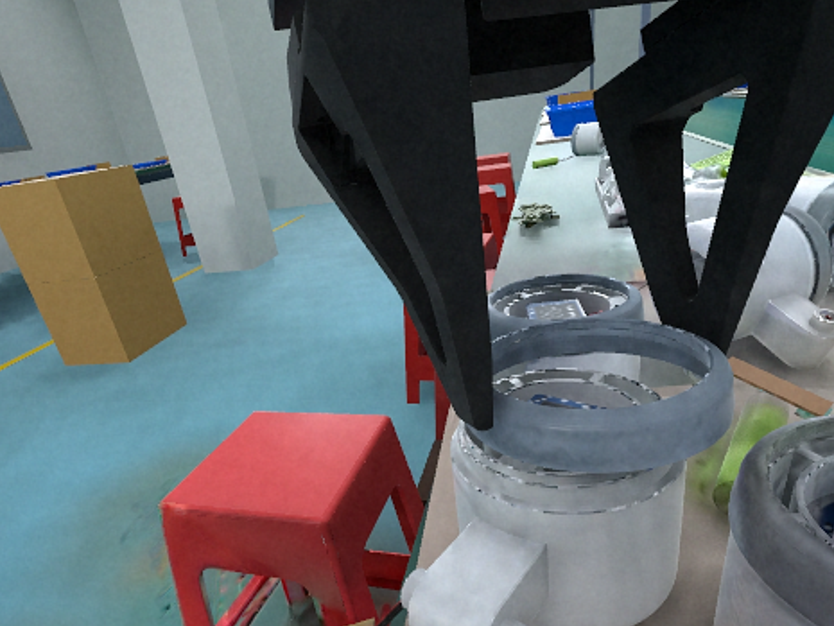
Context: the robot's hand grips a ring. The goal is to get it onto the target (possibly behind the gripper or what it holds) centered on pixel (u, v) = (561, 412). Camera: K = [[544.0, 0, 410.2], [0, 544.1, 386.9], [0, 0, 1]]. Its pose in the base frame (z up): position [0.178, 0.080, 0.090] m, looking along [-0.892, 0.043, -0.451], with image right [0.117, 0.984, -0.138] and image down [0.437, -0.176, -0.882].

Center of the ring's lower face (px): [588, 400]
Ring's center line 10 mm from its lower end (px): [588, 362]
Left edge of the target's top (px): [459, 411]
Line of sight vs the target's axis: 59°
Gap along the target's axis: 5 mm
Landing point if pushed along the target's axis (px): [588, 419]
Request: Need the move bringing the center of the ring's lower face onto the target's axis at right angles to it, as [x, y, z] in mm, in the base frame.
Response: [-5.1, -4.8, 0.0]
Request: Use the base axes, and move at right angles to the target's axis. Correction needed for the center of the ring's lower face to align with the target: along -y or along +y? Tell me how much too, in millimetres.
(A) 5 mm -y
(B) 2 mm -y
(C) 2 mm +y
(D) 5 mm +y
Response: A
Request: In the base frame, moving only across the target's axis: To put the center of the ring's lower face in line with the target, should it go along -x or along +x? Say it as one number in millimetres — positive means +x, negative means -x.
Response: -5
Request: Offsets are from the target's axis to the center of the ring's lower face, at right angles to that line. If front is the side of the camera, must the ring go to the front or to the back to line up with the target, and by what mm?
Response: To the back, 3 mm.
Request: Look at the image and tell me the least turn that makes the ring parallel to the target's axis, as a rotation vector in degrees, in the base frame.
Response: [0, 1, 0]
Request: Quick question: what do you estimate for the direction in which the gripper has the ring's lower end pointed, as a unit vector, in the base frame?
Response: [0.03, 0.01, -1.00]
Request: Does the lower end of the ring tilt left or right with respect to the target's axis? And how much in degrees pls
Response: Right, 1°
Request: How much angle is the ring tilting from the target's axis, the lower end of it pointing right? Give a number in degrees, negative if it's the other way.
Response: 1
